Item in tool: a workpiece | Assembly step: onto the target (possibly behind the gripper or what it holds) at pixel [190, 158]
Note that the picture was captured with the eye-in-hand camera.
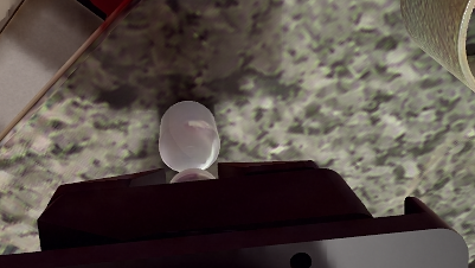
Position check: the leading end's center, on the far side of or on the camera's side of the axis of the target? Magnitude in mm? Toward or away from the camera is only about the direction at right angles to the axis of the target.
0 mm
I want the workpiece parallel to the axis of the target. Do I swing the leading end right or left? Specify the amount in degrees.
left, 0.5°
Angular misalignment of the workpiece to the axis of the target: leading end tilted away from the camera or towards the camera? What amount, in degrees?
away, 28.9°
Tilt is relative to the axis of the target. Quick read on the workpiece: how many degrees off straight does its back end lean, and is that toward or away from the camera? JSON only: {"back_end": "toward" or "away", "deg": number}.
{"back_end": "toward", "deg": 28.9}
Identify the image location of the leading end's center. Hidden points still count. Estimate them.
(194, 195)
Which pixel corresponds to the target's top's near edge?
(189, 143)
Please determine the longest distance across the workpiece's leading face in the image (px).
55 px
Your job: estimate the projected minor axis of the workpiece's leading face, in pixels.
54 px
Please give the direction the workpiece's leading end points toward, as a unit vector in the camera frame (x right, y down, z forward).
[-0.02, 0.03, 1.00]
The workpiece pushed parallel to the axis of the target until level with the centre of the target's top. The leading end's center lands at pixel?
(190, 157)
